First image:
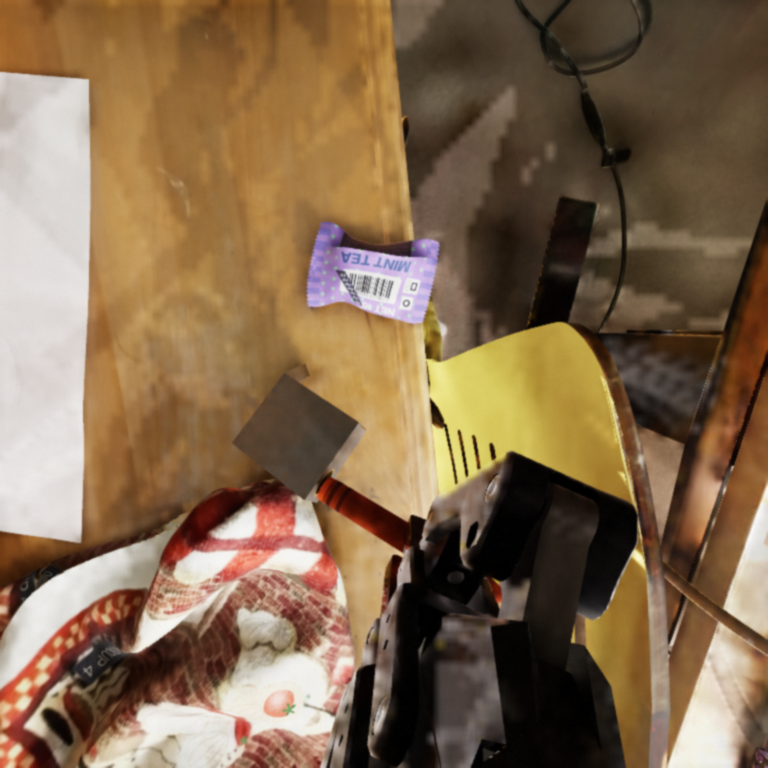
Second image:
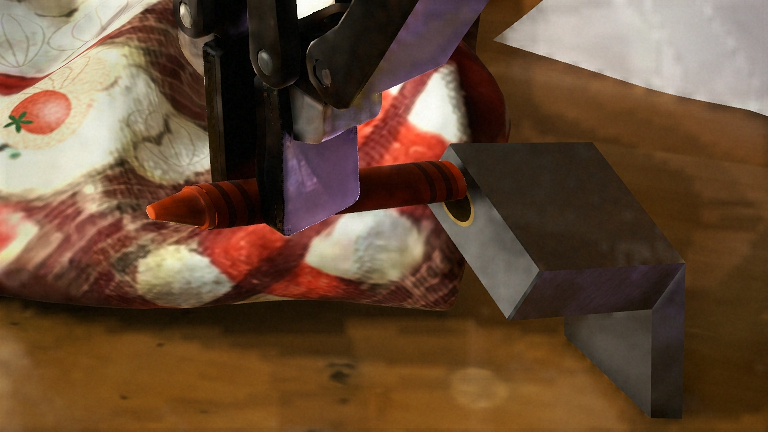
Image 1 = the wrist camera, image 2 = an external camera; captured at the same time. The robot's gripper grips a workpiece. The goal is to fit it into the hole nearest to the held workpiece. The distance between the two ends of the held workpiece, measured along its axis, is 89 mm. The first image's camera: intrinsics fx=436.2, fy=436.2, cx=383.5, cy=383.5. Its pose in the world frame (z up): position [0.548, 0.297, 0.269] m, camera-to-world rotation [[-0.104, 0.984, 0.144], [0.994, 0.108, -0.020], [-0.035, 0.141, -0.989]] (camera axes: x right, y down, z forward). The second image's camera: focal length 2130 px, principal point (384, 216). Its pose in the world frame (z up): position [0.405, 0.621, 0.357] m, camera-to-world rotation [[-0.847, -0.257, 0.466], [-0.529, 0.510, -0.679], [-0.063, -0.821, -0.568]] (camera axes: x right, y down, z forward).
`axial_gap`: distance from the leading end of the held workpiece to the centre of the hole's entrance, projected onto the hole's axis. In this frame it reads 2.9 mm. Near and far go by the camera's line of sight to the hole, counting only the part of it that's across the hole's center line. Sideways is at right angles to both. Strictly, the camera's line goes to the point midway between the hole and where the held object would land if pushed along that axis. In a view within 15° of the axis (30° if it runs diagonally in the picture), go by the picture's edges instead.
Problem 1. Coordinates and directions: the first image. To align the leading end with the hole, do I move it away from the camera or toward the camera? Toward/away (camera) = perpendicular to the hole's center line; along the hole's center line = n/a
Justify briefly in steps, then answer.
The first image: leading end at (323, 487), hole at (324, 482)
The second image: leading end at (453, 179), hole at (455, 199)
Let g be the gap along the axis, d the offset away from the first image's camera, and s the offset downward in the first image
s ≈ 1.9 mm
In the first image it looks 1.0 mm out along the axis: 0.94 g + 0.34 d = 1.0
In the second image it looks -4.8 mm across the axis (down is positive): 0.63 d - 0.78 s = -4.8
Solving: g = 3.0 mm, d = -5.3 mm
Answer: Away
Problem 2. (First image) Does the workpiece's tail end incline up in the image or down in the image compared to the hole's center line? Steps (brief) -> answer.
Leading end at (323, 487)
50 mm back along its center line: (419, 546)
If it were straight, that would be at (414, 555)
The difference has a component of 11.0 px up in the image
At about 2.49 px/mm, that's 11.0 / 2.49 = 4.4 mm
Its tail end leans asin(4.4 / 50) = 5° that way, so its leading end points down in the image
Answer: Up
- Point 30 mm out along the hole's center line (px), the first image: (375, 520)
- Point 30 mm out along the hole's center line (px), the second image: (357, 202)
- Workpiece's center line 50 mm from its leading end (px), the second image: (293, 196)
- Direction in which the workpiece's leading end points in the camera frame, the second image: [0.72, -0.09, 0.69]
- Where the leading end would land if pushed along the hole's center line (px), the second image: (463, 179)
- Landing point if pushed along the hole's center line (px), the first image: (318, 483)
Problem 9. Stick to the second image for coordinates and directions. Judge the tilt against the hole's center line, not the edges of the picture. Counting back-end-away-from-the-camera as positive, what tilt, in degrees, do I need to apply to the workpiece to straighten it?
4 degrees
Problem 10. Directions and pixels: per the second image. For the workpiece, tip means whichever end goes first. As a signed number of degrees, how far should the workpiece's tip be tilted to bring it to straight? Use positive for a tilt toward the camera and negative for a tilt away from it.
+4°
